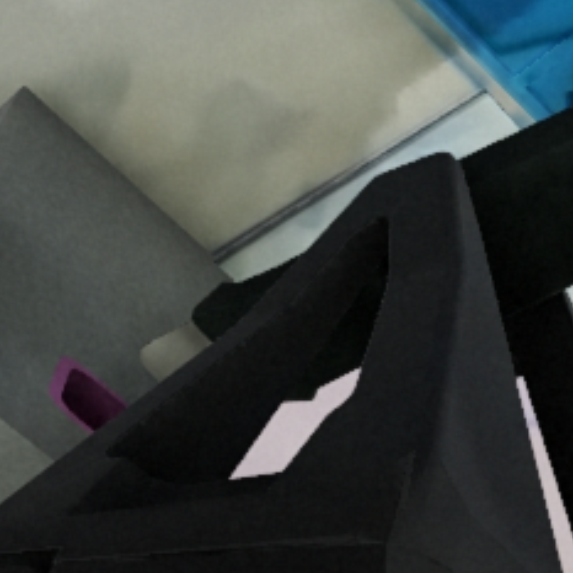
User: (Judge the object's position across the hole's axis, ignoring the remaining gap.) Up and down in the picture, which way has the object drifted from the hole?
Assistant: Up

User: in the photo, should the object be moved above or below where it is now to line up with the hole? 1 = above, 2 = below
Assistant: 2

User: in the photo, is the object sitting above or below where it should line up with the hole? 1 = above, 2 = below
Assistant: 1

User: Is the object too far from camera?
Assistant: No

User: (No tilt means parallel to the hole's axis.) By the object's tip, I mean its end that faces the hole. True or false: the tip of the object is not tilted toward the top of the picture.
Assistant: False

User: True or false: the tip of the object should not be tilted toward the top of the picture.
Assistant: True

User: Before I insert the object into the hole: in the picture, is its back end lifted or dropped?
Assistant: Dropped
